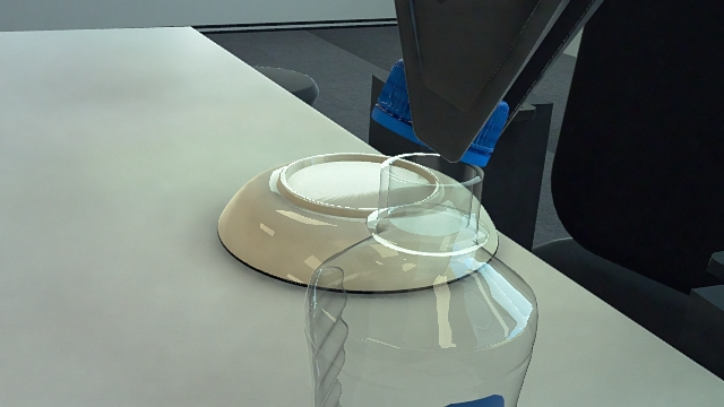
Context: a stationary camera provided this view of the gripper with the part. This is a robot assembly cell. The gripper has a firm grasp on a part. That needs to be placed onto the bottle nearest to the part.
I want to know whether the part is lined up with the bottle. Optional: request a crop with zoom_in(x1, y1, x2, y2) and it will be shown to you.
zoom_in(310, 40, 540, 270)
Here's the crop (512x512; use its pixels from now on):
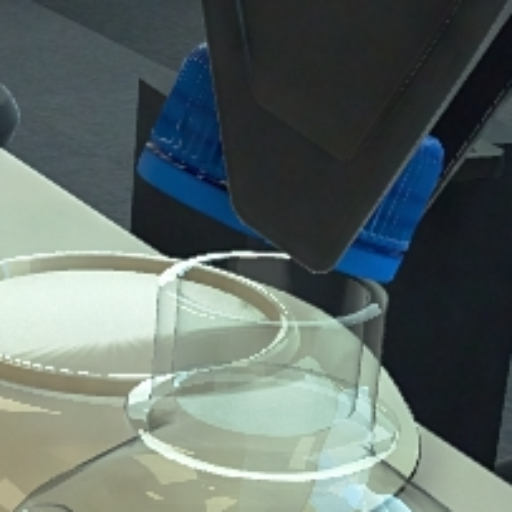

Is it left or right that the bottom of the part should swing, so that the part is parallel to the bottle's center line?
Right

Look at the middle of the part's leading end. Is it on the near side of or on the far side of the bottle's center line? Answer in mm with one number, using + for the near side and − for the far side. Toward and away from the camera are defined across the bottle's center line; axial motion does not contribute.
-1

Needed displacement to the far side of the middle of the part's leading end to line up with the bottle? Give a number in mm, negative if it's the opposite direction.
-1

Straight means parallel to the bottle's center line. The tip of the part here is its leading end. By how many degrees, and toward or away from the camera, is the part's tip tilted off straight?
11 degrees, toward the camera.
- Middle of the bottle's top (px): (273, 286)
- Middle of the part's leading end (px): (263, 223)
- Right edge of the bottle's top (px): (389, 296)
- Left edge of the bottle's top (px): (158, 276)
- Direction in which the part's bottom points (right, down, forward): [-0.39, 0.90, 0.21]
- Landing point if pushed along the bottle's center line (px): (258, 283)
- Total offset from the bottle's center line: 2 mm
